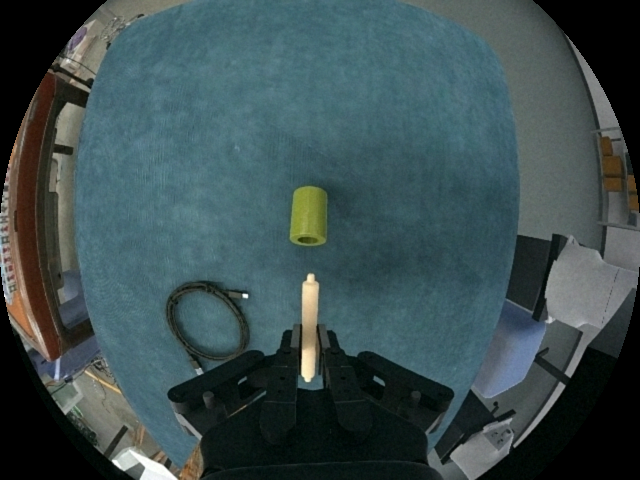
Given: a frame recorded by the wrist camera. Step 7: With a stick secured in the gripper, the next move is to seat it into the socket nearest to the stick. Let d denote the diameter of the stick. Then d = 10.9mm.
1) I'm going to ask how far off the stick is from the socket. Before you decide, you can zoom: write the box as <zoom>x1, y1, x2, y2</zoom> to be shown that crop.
<zoom>260, 190, 370, 300</zoom>
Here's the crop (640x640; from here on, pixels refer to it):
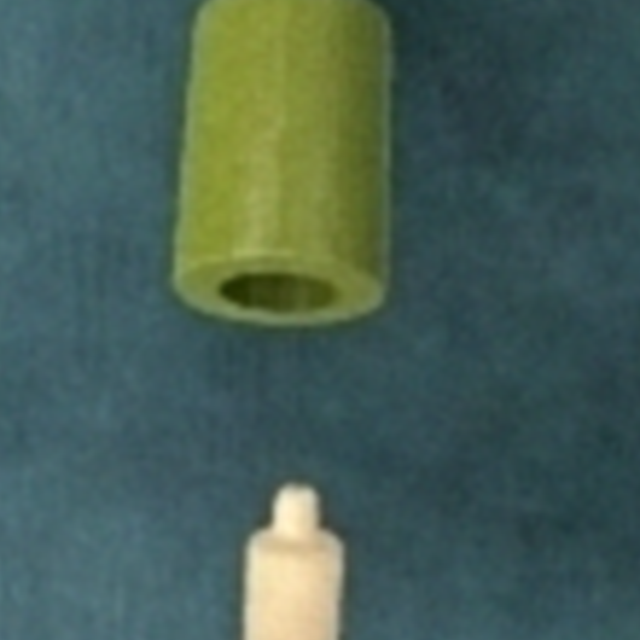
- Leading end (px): (297, 490)
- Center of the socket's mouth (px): (279, 293)
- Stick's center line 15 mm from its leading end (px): (292, 608)
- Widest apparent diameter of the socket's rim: 125 px
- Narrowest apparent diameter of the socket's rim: 40 px
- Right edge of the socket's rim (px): (342, 295)
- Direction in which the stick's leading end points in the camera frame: [0.05, -0.98, -0.17]
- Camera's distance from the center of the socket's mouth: 16.0 cm
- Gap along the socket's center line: 26 mm
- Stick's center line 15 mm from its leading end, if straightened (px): (292, 619)
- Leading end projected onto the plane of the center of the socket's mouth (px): (305, 279)
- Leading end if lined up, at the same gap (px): (270, 496)

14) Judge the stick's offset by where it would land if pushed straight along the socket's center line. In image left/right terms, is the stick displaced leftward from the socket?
No

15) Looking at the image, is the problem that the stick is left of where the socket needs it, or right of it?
It's right of it.

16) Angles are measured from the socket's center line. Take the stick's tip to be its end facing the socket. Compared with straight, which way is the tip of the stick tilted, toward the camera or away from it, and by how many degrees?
Toward the camera, 28.9°

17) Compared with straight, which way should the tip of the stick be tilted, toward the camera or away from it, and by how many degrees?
Away from the camera, 28.9°

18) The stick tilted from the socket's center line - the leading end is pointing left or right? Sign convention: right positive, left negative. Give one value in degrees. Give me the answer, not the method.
-0.3

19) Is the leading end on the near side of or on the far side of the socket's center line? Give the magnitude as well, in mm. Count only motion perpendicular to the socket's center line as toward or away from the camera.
Can't tell exactly from this view: somewhere between 12 mm to the near side and 2 mm to the near side. I'd look again from closer, or from another side.
